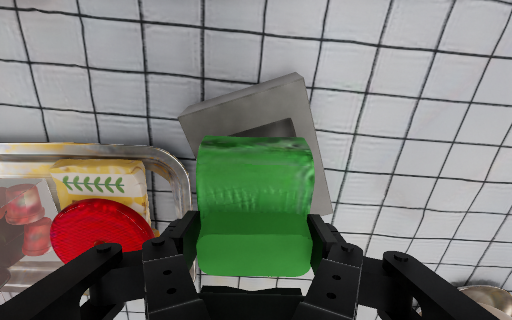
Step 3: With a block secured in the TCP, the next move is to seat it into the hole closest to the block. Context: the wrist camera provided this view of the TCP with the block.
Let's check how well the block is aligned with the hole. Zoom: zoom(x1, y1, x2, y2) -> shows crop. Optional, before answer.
zoom(150, 20, 400, 270)
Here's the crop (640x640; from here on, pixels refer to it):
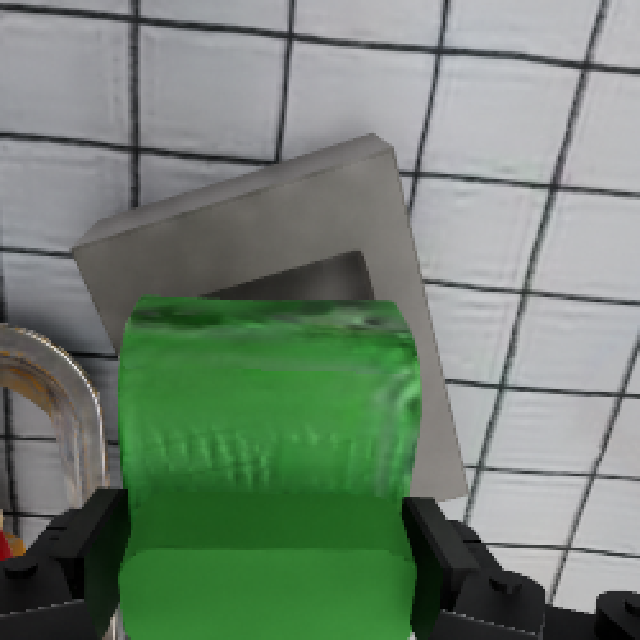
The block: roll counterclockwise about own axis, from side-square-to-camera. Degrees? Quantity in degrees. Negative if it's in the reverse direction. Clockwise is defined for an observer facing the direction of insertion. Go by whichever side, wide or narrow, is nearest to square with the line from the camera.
0
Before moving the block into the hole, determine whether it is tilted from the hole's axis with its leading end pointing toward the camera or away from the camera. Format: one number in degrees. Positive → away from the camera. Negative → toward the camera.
1
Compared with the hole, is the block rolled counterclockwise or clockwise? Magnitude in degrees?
Clockwise, 18 degrees
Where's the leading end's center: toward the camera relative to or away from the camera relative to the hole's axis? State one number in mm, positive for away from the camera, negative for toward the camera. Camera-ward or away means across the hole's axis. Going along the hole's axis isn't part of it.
-7.2
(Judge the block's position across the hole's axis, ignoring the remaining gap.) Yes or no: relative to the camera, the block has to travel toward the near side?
No
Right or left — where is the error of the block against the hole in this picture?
Left
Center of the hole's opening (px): [284, 375]
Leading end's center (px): [264, 409]
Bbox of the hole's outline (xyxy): [147, 247, 409, 484]
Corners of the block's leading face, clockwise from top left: [137, 293], [396, 298], [374, 509], [150, 505]
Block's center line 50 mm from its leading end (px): [261, 527]
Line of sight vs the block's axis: 28 degrees
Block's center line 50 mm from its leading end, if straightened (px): [265, 530]
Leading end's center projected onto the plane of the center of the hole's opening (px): [264, 355]
